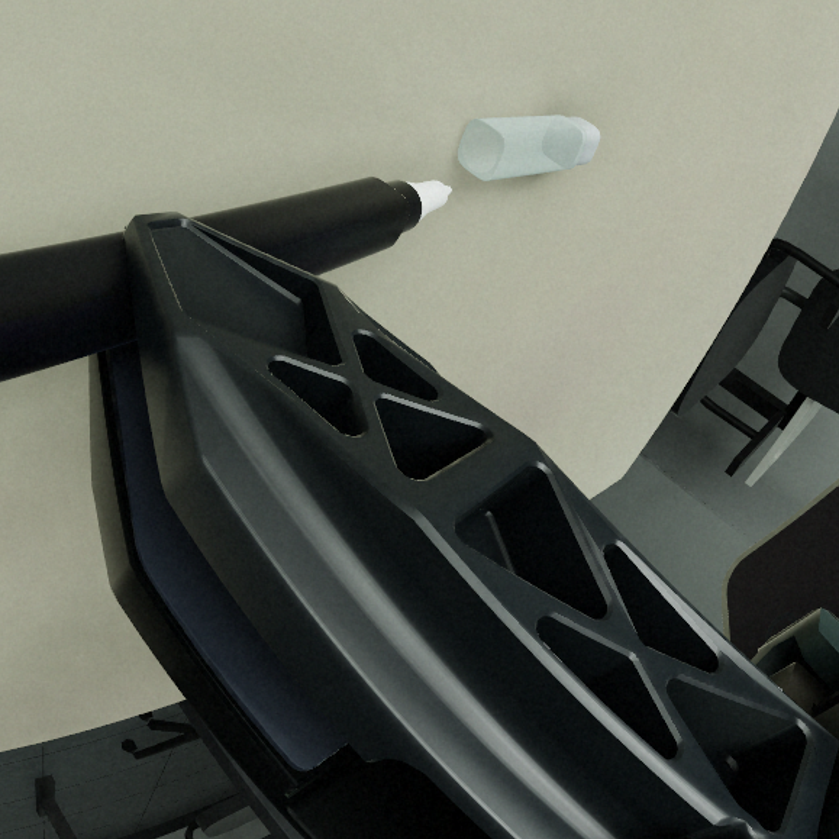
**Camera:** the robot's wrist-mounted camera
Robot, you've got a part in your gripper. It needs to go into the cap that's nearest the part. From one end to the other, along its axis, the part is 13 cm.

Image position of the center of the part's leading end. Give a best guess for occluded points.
[449, 189]
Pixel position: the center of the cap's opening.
[480, 149]
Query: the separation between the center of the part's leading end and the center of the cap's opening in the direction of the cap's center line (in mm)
10.2 mm
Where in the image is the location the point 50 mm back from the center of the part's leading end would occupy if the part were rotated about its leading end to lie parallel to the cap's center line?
[190, 216]
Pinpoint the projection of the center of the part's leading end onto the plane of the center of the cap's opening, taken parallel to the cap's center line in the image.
[487, 184]
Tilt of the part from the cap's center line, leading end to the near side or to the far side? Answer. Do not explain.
far side
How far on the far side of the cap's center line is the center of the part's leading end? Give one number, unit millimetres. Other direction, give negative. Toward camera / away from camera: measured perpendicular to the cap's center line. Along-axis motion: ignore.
-1.0
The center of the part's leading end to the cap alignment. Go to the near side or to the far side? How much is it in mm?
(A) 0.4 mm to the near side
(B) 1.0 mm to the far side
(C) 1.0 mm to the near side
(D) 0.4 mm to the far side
B
